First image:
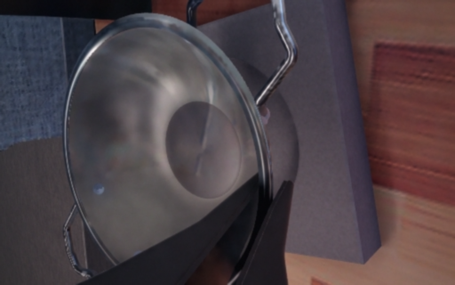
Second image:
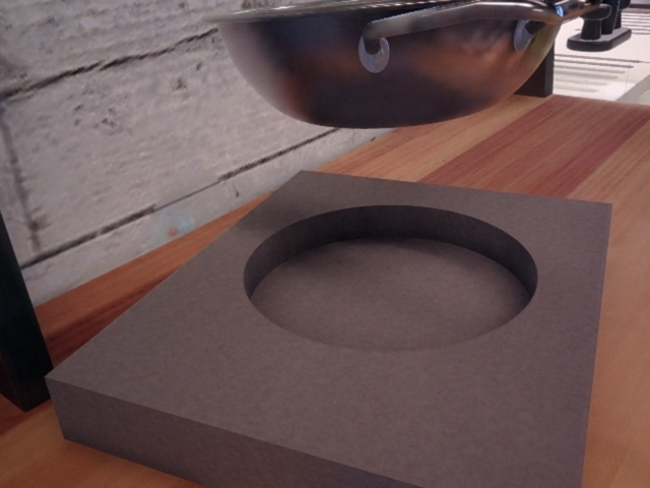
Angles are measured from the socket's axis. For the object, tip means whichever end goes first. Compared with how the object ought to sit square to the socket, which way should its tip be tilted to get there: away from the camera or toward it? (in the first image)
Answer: Toward it

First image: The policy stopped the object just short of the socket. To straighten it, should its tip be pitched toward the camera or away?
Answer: Its tip should be pitched toward the camera.

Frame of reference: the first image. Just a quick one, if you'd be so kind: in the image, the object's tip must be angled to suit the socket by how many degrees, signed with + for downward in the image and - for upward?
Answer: -3°

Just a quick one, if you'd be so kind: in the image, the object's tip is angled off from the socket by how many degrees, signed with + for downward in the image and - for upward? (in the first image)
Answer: +3°

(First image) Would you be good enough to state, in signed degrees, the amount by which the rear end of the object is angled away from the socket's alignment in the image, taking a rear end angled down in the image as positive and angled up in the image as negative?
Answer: -3°

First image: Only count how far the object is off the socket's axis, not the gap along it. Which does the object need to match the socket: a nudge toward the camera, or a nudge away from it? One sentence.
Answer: It needs a nudge away from the camera.

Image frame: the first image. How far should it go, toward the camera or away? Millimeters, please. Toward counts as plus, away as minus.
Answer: -20.0 mm
